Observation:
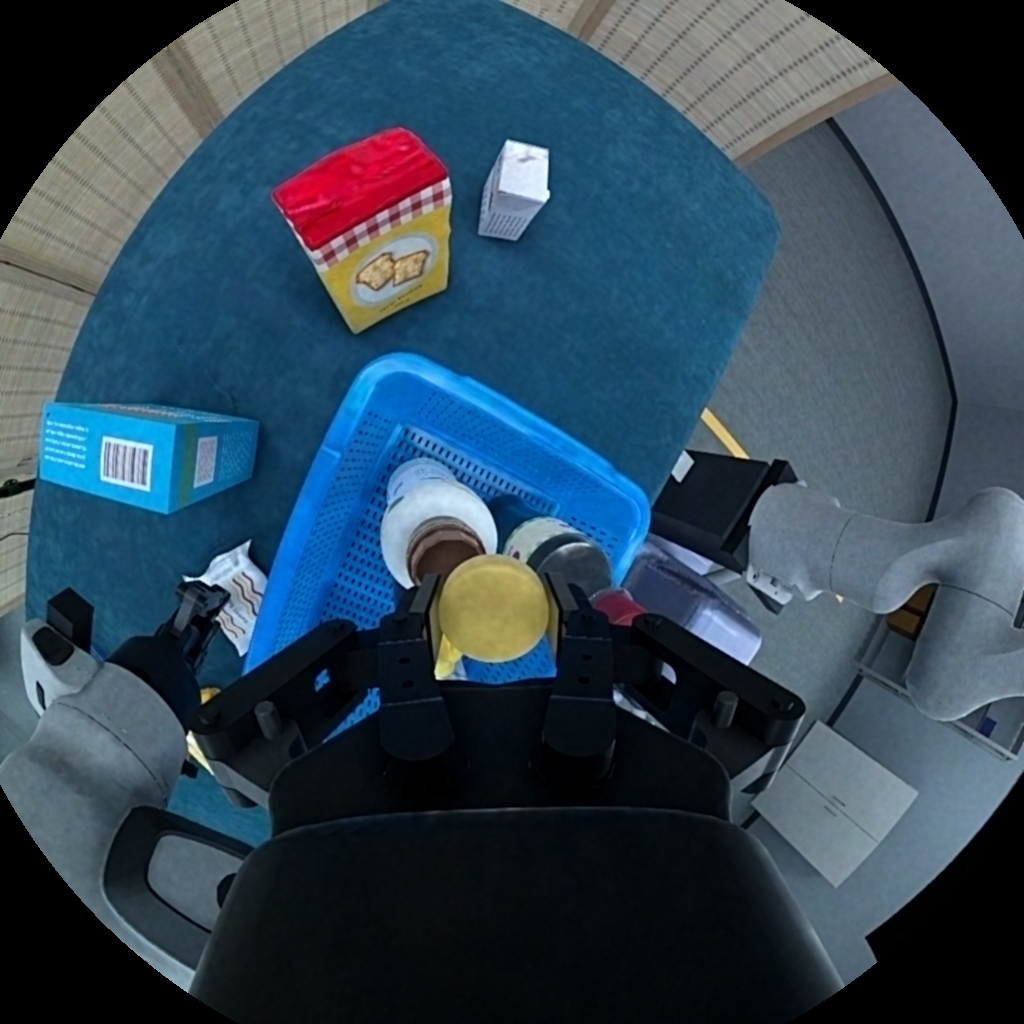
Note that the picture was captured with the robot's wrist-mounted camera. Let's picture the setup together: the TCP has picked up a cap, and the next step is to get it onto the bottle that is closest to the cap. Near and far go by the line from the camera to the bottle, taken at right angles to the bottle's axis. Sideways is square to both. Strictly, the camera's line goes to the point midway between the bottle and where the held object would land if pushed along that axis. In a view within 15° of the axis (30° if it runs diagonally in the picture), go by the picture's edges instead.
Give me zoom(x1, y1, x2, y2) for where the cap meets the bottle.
zoom(380, 520, 600, 740)
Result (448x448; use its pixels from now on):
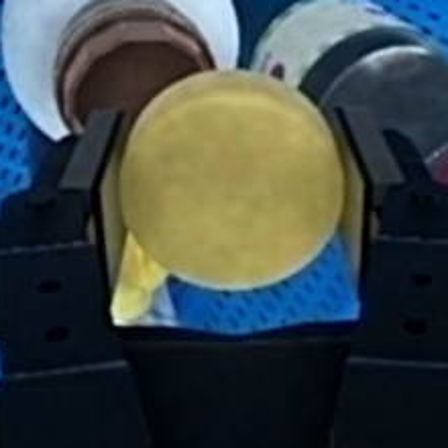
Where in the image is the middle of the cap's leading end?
(231, 166)
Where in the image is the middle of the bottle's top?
(144, 108)
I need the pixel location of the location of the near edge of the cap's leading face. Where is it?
(191, 73)
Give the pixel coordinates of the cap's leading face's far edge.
(268, 249)
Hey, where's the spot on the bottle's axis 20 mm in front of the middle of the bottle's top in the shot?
(158, 145)
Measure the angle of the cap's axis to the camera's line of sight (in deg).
25°
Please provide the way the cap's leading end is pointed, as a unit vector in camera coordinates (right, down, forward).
[-0.04, -0.21, 0.98]
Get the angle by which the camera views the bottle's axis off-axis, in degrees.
22°
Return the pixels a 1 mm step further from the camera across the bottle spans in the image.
4.3
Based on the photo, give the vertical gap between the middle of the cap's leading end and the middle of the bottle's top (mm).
27 mm
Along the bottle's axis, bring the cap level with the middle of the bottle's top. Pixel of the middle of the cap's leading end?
(202, 115)
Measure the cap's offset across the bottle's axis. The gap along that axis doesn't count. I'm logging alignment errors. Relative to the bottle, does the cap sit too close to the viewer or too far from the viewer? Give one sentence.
It sits too far from the viewer.
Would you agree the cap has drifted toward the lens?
No
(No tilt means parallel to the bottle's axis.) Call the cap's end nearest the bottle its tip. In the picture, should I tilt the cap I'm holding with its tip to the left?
Yes
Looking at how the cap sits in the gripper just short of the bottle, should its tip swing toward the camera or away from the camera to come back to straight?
Its tip should swing 5° toward the camera.
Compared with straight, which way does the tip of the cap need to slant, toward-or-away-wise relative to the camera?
Toward the camera
